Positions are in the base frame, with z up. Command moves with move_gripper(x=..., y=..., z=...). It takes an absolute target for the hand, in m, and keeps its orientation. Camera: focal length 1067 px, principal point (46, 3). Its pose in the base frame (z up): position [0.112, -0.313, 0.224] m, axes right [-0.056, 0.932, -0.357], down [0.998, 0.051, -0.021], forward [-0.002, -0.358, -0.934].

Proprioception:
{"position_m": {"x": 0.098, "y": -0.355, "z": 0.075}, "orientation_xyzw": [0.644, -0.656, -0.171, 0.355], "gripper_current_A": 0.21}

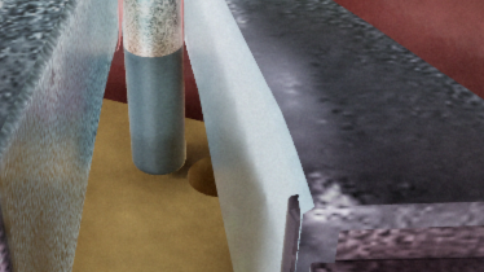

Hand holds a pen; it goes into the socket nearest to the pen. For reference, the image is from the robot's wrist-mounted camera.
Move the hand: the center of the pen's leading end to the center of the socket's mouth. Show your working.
Now at {"x": 0.098, "y": -0.355, "z": 0.075}
Move by {"x": 0.001, "y": 0.010, "z": -0.002}
x: 0.098 + 0.001 = 0.099
y: -0.355 + 0.010 = -0.345
z: 0.075 - 0.002 = 0.073
Final answer: move_gripper(x=0.099, y=-0.345, z=0.073)
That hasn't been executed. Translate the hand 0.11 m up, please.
move_gripper(x=0.098, y=-0.355, z=0.185)
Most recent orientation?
[0.644, -0.656, -0.171, 0.355]
